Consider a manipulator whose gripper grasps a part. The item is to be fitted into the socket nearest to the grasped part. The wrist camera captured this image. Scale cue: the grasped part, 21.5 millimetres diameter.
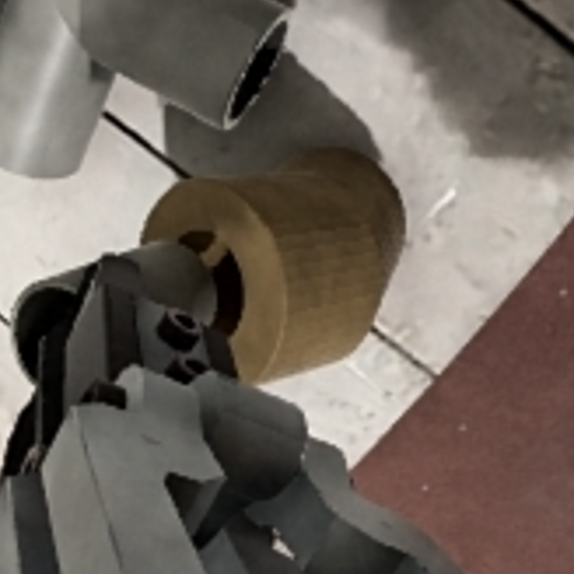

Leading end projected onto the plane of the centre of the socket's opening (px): (194, 288)

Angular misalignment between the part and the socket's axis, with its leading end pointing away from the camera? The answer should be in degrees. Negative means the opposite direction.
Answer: 20.4
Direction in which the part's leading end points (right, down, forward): [0.50, -0.23, 0.84]

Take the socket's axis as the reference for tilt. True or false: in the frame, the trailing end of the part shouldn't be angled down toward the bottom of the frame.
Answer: True

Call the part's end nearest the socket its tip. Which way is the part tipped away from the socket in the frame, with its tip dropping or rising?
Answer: rising
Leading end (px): (169, 293)
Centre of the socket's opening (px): (202, 288)
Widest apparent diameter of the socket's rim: 118 px
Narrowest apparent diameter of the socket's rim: 77 px
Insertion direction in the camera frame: [0.78, -0.15, 0.60]

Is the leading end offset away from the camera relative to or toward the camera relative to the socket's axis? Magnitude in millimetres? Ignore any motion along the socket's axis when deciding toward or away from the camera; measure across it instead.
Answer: 2.7 mm away

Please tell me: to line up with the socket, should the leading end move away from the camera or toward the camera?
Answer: Toward
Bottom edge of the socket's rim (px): (213, 346)
